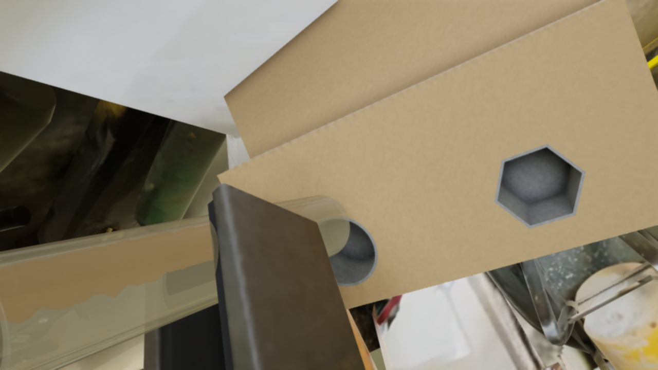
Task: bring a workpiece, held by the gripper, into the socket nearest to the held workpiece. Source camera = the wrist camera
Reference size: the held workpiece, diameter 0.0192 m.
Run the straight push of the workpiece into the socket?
Not yet. Swing the workpiece's back end 9 degrees right and 11 degrees down in the image, pivoting on its leading end. Shift the workpiece 4.9 mm right and 9.6 mm down in the image. Then push it straight in.
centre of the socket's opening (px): (340, 251)
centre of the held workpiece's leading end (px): (322, 226)
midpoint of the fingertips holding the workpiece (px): (234, 238)
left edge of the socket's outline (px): (307, 247)
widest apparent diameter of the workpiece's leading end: 62 px
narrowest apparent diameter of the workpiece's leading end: 54 px
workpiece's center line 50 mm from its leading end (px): (214, 257)
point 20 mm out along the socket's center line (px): (319, 280)
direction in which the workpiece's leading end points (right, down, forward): [0.47, -0.07, 0.88]
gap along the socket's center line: 3.7 mm
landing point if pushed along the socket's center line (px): (326, 221)
